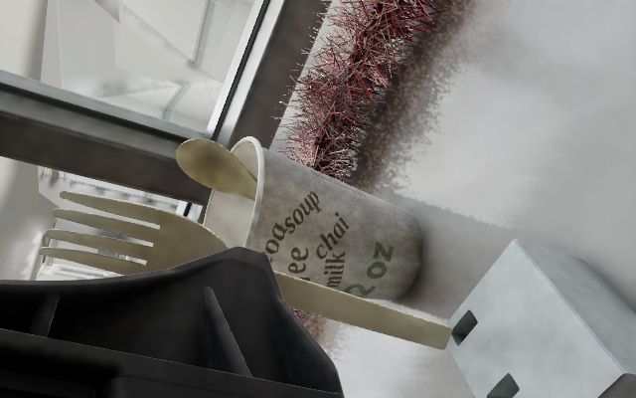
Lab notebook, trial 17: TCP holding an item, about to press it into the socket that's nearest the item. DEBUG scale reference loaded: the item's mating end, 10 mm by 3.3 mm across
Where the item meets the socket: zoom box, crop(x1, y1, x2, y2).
crop(370, 258, 510, 398)
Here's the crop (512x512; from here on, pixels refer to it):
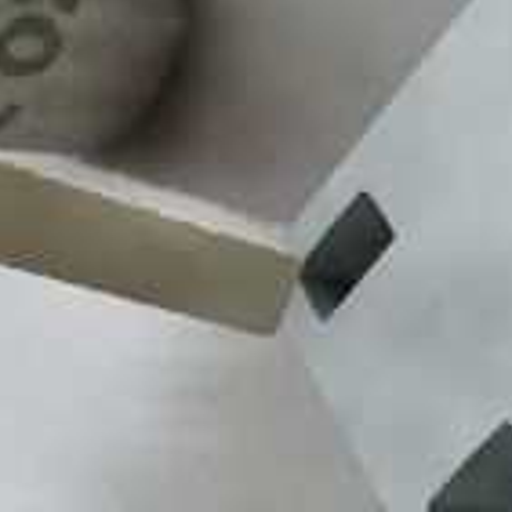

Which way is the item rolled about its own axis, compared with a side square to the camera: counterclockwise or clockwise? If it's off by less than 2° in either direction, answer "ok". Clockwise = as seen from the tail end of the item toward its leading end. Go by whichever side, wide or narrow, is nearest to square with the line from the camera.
clockwise

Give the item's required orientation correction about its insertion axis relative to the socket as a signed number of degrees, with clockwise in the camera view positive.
25°

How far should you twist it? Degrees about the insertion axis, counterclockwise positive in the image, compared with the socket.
-25

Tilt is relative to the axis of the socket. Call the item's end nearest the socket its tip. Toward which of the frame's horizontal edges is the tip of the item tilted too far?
Toward the bottom edge

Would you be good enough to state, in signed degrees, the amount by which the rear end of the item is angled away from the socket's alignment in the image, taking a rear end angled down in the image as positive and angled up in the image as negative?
-5°

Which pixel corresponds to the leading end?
[282, 294]

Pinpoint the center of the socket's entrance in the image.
[343, 254]

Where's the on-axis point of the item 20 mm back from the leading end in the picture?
[133, 250]

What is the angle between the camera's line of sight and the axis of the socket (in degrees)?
47°

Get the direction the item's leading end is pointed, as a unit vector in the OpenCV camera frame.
[0.87, 0.33, 0.36]

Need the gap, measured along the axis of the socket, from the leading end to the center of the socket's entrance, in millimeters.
8.0 mm

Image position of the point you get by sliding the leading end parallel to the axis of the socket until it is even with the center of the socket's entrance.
[337, 303]
